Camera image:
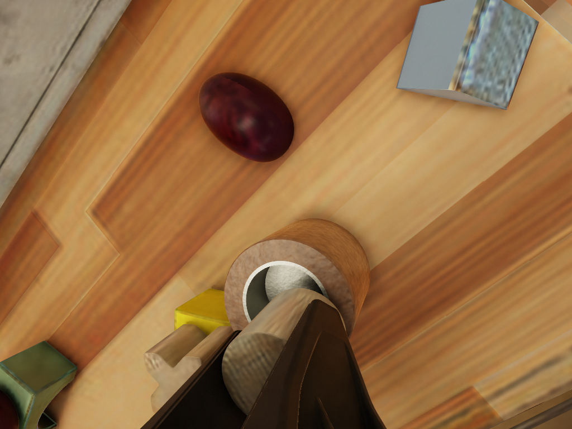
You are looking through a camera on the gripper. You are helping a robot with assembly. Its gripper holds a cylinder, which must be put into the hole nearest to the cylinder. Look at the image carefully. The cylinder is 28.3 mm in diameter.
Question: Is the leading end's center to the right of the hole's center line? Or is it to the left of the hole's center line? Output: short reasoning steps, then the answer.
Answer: Leading end at [304, 327], hole at [284, 306]
Gap along the axis ≈ 3.2 mm
Pushed straight in, it lands at [307, 323]
Its miss has a component of 22.8 px right
Scale that way ≈ 2.8 px/mm
Offset = 22.8 / 2.8 = 8.1 mm
=> Right
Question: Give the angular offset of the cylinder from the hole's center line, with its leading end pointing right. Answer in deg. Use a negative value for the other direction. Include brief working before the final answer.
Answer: Leading end at [304, 327]
10 mm back along its center line: [294, 342]
If it were straight, that would be at [295, 341]
The difference has a component of 1.0 px left
At about 3.12 px/mm, that's 1.0 / 3.12 = 0.3 mm
Its tail end leans asin(0.3 / 10) = 2° that way, so its leading end points right
=> 2
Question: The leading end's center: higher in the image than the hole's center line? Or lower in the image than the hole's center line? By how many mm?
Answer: 5.0 mm lower
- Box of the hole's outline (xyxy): [246, 264, 326, 346]
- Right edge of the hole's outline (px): [326, 312]
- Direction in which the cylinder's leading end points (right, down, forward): [0.36, -0.20, 0.91]
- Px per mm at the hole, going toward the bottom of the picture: 2.7
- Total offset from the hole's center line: 9.6 mm
